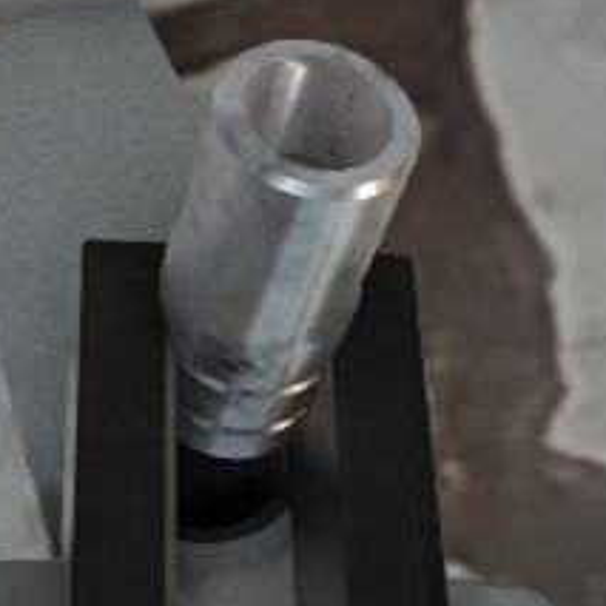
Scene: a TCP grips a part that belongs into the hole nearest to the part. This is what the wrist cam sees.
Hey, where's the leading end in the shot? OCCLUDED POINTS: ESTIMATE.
(224, 380)
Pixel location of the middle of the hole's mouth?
(205, 450)
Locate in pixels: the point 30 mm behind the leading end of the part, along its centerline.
(292, 185)
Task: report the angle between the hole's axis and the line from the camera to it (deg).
34°
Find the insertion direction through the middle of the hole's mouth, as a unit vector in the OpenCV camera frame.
[0.07, 0.77, 0.63]
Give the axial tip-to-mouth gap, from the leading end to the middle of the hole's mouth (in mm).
13.4 mm
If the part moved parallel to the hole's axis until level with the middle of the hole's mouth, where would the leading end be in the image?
(226, 462)
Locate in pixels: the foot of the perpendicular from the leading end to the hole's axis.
(201, 368)
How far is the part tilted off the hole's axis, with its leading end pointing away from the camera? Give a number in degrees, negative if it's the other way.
7
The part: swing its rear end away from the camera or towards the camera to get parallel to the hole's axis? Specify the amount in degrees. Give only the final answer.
away, 7°
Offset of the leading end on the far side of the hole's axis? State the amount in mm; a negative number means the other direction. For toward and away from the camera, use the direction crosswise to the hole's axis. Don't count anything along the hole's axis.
-1.4
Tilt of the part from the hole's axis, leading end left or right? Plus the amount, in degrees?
left, 11°
